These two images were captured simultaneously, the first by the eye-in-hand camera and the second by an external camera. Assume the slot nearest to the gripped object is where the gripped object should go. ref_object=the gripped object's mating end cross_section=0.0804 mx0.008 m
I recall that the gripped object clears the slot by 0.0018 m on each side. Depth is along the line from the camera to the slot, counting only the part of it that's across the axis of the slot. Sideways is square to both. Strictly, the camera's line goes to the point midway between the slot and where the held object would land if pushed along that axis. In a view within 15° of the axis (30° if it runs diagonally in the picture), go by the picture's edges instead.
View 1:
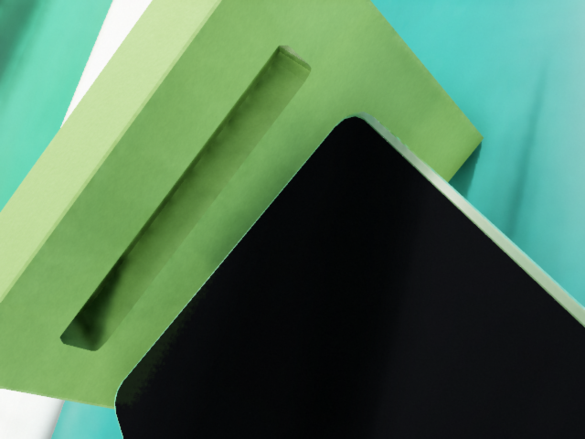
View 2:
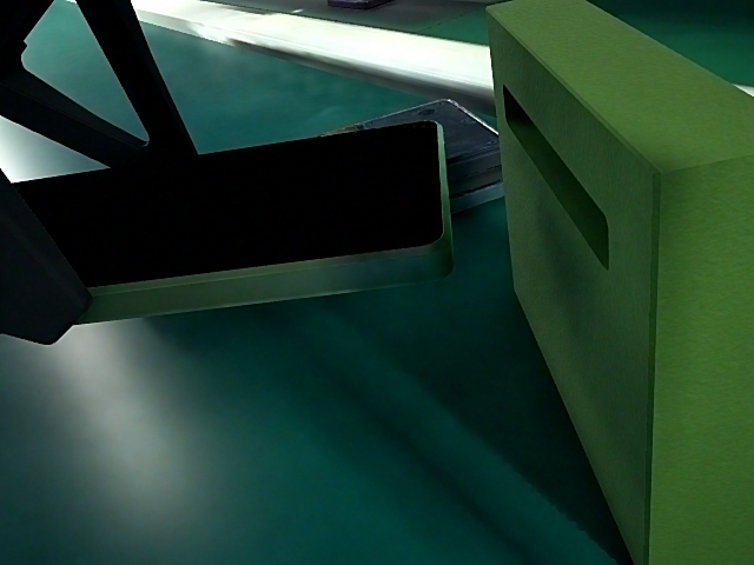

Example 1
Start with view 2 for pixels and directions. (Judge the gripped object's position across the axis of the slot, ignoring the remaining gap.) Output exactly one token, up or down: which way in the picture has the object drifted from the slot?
down
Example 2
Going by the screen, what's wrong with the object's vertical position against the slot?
It's low
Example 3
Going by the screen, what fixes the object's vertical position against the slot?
Bring it higher
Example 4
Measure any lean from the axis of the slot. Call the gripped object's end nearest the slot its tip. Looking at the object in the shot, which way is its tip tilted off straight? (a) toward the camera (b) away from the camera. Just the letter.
a
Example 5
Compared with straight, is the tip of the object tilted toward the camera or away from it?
The tip is tilted 6° toward the camera.
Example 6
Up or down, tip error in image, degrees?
Down 3°
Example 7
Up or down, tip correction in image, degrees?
Up 3°
